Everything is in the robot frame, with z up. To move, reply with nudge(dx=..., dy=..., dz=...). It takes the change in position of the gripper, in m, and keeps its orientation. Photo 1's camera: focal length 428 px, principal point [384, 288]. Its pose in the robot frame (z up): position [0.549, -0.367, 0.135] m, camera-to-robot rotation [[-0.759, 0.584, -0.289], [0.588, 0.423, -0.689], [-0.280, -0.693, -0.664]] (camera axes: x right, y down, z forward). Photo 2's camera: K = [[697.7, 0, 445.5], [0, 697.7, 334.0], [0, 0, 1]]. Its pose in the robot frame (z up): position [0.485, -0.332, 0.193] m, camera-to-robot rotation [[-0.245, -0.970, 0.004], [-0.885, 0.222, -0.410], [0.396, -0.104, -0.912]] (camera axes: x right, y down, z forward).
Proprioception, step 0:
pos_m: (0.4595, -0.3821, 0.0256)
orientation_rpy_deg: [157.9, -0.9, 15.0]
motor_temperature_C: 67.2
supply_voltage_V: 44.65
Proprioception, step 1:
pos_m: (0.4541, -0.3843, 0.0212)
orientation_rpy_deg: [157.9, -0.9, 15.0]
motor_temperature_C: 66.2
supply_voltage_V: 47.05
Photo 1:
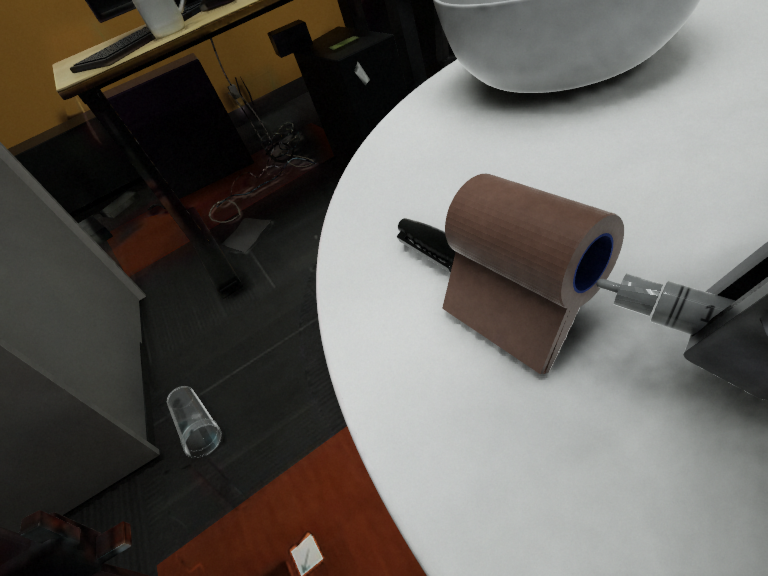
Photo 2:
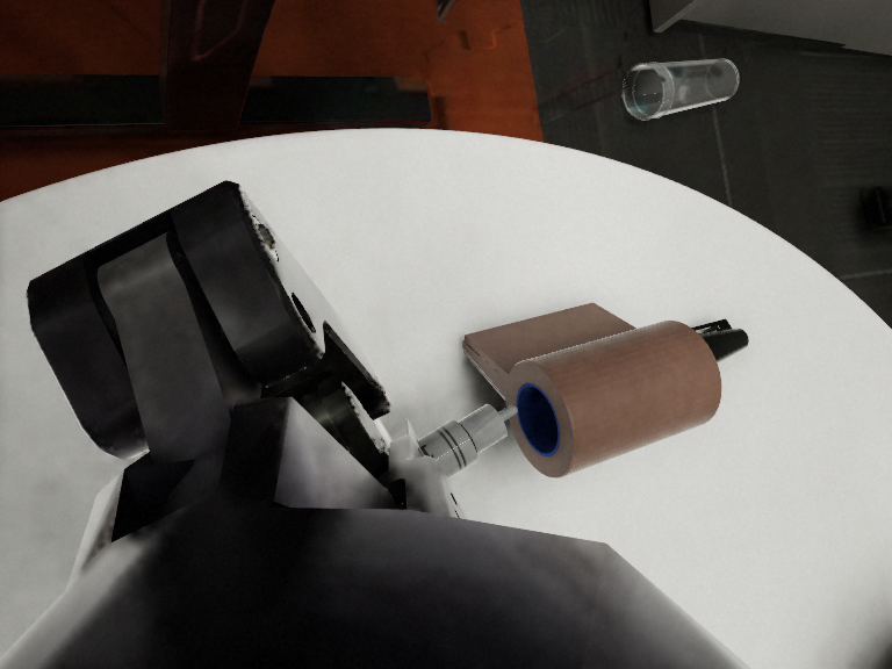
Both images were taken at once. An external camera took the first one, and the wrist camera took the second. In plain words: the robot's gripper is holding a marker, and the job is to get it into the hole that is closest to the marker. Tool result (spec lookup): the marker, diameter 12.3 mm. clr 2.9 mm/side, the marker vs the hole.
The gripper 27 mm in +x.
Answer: nudge(dx=0.0270, dy=0.0000, dz=0.0000)

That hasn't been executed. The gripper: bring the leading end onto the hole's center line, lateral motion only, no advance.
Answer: nudge(dx=-0.0044, dy=0.0000, dz=0.0017)

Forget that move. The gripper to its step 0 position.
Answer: nudge(dx=0.0054, dy=0.0022, dz=0.0044)
